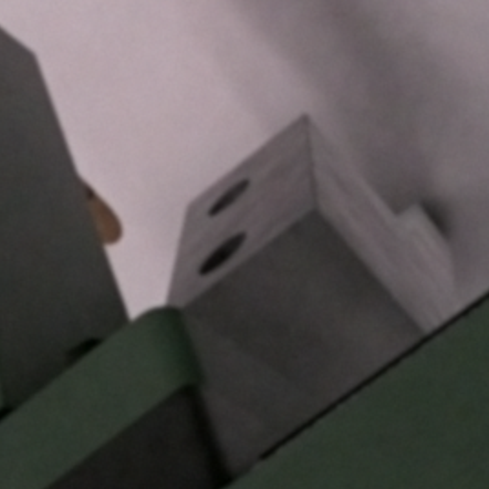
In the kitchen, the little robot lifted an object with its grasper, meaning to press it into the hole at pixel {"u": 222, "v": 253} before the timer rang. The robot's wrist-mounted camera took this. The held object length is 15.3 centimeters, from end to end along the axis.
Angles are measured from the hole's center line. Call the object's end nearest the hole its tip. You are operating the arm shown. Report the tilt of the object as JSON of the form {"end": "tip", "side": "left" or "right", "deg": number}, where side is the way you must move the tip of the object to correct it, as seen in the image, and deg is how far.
{"end": "tip", "side": "left", "deg": 5}
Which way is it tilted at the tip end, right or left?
right
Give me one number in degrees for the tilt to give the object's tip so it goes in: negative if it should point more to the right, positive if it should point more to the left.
+5°
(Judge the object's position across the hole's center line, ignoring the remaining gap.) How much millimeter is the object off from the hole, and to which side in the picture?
10.6 mm to the left
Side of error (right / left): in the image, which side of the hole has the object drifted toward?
Left
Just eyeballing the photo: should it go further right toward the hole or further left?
It should go further right.
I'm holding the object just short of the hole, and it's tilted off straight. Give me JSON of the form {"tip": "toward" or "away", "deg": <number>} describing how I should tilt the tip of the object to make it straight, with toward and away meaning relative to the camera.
{"tip": "toward", "deg": 14}
